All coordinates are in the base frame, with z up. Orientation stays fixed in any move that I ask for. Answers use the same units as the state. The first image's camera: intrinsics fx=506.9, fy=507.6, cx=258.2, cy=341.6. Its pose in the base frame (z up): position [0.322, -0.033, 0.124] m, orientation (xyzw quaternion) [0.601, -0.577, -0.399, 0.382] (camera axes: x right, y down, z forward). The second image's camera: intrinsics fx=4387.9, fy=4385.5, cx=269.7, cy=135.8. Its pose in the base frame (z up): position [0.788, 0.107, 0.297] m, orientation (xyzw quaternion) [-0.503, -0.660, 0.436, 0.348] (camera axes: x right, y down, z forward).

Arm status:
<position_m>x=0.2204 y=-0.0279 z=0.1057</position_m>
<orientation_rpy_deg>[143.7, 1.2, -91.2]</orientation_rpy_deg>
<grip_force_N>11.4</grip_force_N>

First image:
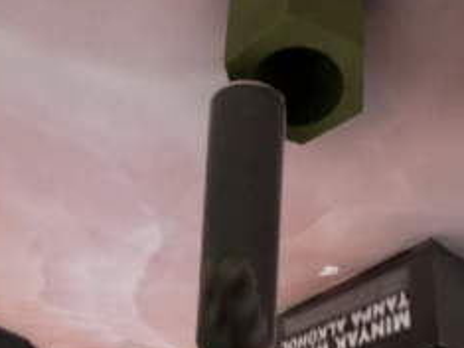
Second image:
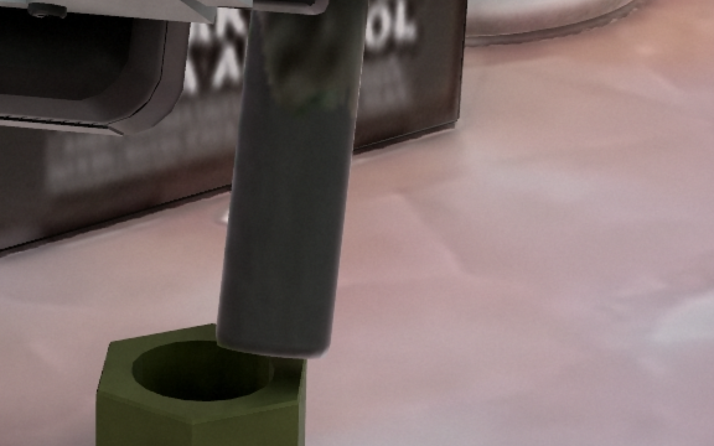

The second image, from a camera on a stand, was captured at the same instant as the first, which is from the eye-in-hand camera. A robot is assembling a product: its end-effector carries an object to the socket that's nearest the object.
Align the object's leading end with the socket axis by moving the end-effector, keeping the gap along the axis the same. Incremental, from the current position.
x=-0.0007 y=-0.0102 z=0.0000
